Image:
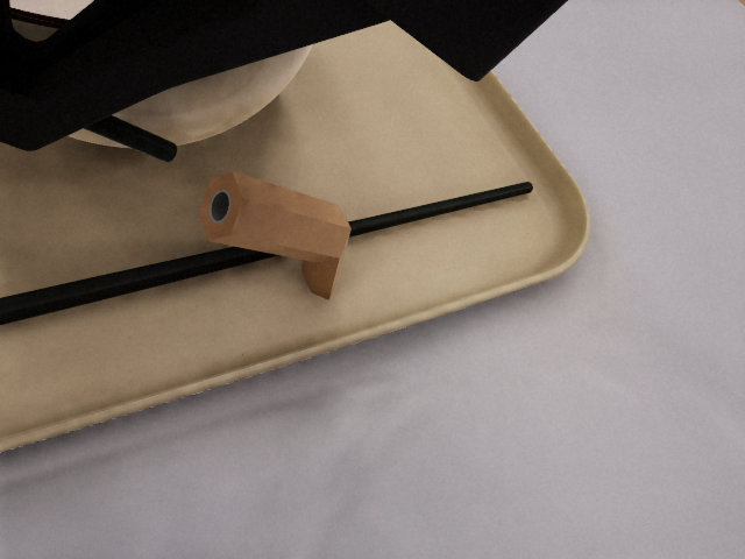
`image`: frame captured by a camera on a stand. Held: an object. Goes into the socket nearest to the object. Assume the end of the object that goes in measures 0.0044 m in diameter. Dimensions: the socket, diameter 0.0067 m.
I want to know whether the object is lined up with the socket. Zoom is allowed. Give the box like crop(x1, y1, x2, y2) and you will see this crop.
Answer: crop(110, 40, 320, 250)
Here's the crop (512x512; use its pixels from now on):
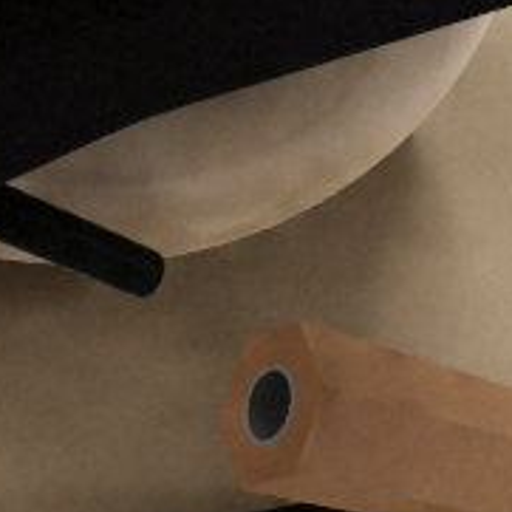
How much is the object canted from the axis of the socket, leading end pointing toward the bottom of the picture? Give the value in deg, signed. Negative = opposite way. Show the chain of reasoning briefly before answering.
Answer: Leading end at (157, 278)
10 mm back along its center line: (41, 229)
If it were straight, that would be at (45, 243)
The difference has a component of 13.0 px toward the top of the picture
At about 12.49 px/mm, that's 13.0 / 12.49 = 1.0 mm
Its back end leans asin(1.0 / 10) = 6° that way, so its leading end points toward the bottom of the picture
Answer: +6
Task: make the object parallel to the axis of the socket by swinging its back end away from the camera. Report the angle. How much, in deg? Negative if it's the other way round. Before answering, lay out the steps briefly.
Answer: If it were straight, the object would be seen about 61° from end-on
It's seen about 71° from end-on
Its back end leans 71 - 61 = 10° further from the camera, so its leading end points nearer to the camera
Answer: -10
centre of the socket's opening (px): (268, 405)
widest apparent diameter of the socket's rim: 71 px
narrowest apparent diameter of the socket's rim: 41 px
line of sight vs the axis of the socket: 56°
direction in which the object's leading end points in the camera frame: [0.72, 0.26, 0.65]
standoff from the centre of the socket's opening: 14.4 mm
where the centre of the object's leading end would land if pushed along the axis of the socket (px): (295, 322)
